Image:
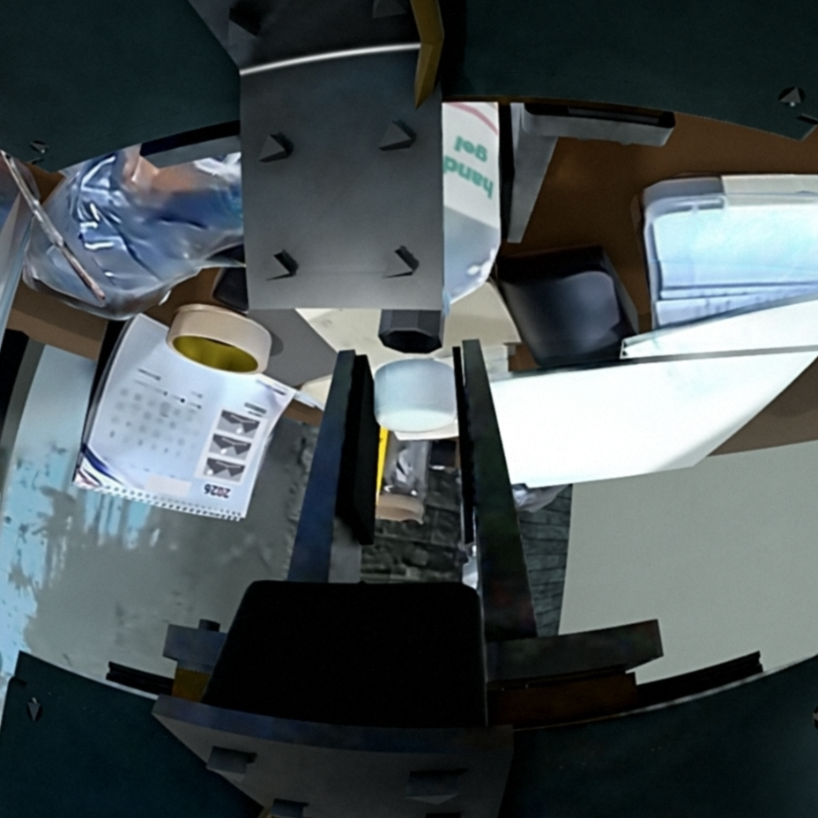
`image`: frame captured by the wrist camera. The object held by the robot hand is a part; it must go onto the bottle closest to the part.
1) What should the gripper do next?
Tilt the part's back end 7° left and 5° farther from the camera, pivoting on its leading end. Move the part 2.1 mm left and 7.0 mm closer to the camera. Then guide it straight on.
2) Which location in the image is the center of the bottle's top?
[410, 341]
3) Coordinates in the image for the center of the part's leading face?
[414, 376]
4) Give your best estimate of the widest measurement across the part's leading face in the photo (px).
81 px
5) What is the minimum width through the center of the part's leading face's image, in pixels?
33 px
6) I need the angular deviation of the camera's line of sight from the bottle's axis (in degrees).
66°
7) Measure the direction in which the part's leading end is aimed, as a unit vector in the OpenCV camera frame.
[-0.01, -0.92, 0.40]
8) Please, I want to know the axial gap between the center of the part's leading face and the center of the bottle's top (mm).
6.9 mm
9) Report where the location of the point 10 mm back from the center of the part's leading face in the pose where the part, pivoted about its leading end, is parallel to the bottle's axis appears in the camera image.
[410, 412]
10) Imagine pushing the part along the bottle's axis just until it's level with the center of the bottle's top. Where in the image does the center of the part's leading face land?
[417, 353]
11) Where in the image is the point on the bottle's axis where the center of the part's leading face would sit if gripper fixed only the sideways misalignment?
[407, 366]
